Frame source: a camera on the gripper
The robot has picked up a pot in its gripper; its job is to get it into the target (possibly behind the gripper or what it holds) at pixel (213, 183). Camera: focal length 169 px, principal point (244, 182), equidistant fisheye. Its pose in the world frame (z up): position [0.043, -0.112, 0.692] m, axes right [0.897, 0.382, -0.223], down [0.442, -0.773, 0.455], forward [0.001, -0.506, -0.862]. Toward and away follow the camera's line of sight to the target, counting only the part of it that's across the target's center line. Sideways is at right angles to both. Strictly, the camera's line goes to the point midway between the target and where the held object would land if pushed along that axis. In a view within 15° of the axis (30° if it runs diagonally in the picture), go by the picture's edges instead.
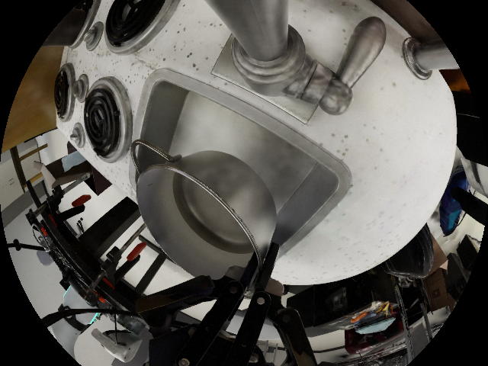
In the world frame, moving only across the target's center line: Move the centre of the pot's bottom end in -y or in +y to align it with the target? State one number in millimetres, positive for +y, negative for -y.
7
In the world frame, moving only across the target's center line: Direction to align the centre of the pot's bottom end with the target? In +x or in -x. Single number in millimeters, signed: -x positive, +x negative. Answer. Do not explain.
20
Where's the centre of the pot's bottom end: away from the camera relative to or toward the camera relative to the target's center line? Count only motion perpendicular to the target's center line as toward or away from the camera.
Away
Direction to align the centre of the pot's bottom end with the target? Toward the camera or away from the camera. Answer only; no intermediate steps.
Toward
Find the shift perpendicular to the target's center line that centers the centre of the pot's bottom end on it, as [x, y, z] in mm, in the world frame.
[-20.1, 6.7, 0.0]
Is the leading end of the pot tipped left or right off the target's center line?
Right
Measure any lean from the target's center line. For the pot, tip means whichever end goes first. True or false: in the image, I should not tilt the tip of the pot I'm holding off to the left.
False
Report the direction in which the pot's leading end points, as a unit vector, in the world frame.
[0.19, 0.08, -0.98]
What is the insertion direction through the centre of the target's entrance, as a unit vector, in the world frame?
[0.00, 0.00, -1.00]
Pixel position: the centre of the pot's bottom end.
(223, 202)
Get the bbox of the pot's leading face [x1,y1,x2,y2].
[186, 155, 271, 240]
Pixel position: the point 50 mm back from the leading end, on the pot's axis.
(194, 232)
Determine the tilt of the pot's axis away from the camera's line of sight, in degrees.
46°
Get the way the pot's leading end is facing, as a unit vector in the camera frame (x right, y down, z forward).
[0.42, -0.42, 0.80]
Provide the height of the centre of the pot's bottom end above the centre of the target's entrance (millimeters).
14 mm
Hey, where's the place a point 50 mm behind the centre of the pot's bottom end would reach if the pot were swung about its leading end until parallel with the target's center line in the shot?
(204, 235)
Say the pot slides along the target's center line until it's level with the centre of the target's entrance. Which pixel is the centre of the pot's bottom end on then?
(227, 195)
